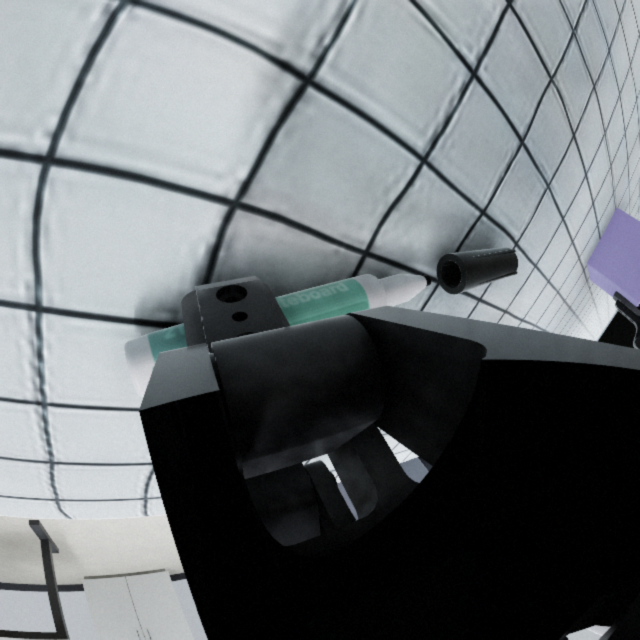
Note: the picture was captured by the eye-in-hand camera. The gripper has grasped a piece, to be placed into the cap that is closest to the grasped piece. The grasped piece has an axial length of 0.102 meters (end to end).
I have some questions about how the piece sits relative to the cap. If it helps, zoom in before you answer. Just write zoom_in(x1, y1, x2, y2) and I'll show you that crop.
zoom_in(360, 210, 500, 350)
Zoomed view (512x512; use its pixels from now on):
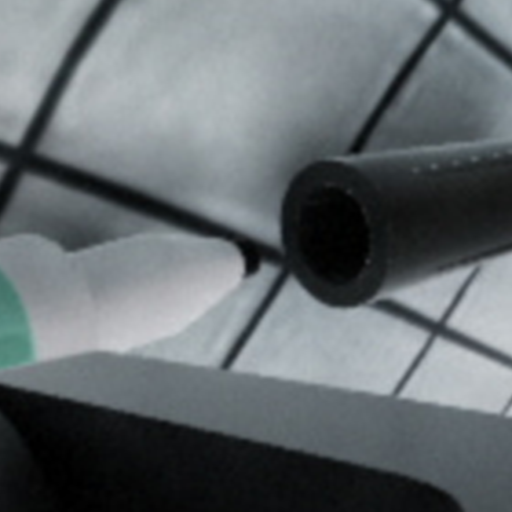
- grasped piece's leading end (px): [247, 257]
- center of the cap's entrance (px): [332, 235]
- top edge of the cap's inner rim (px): [320, 187]
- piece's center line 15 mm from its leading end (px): [143, 288]
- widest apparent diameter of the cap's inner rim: 97 px
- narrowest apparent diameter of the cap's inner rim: 70 px
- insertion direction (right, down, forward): [0.88, -0.23, 0.40]
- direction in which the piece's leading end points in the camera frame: [0.85, -0.27, 0.45]
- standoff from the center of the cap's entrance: 9.1 mm
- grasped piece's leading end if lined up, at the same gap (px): [273, 248]
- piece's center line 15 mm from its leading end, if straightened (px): [137, 283]

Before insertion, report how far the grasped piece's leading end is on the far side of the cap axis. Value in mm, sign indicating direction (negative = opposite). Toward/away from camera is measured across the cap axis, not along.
+4.0

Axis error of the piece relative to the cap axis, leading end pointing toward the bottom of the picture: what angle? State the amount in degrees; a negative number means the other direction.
-2

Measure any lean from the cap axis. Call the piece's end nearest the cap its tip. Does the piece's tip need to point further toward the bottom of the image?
Yes
